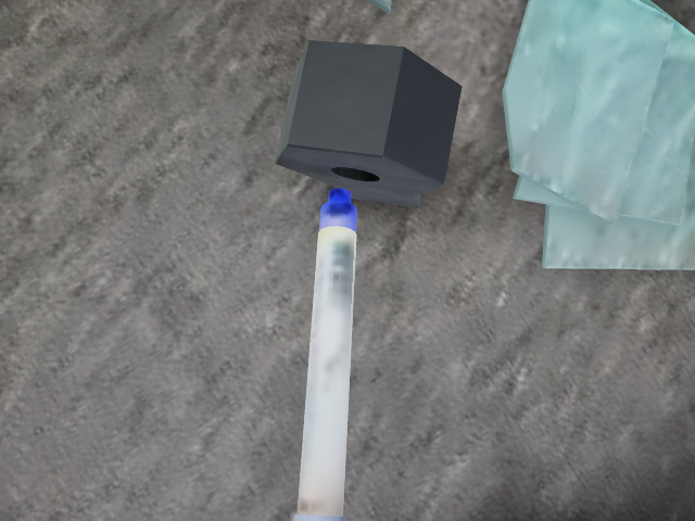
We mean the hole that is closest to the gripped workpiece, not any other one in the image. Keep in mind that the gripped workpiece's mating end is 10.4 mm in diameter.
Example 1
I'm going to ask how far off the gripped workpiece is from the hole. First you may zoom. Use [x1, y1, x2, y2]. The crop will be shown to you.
[220, 120, 430, 330]
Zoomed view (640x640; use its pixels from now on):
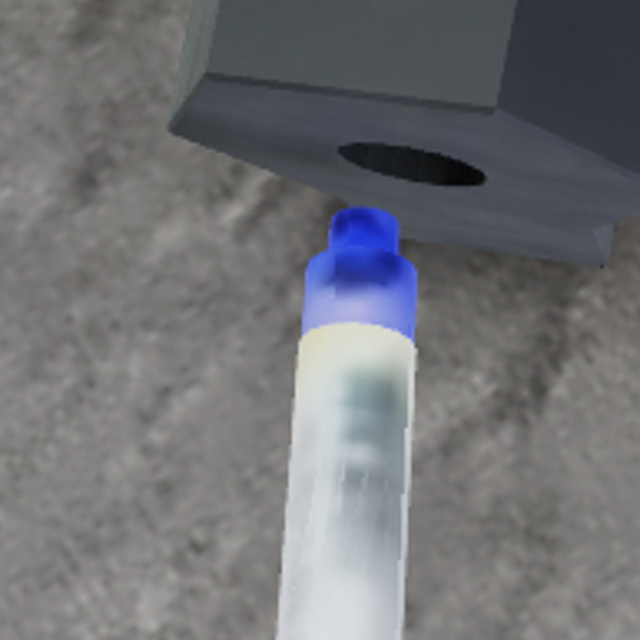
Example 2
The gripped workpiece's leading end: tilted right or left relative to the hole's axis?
Left
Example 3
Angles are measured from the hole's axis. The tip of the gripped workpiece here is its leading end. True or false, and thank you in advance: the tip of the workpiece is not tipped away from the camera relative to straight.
False
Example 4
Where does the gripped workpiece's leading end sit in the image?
[364, 223]
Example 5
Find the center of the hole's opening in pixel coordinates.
[412, 165]
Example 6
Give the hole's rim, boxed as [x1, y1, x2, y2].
[338, 143, 486, 186]
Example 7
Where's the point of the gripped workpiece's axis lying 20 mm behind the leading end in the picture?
[353, 415]
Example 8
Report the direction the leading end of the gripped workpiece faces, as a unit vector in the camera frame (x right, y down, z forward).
[0.05, -0.92, 0.38]
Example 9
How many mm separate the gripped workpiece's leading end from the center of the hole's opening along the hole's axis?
7 mm
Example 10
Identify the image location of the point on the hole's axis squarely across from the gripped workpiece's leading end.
[398, 234]
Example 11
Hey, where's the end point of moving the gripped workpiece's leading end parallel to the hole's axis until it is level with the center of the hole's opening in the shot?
[378, 154]
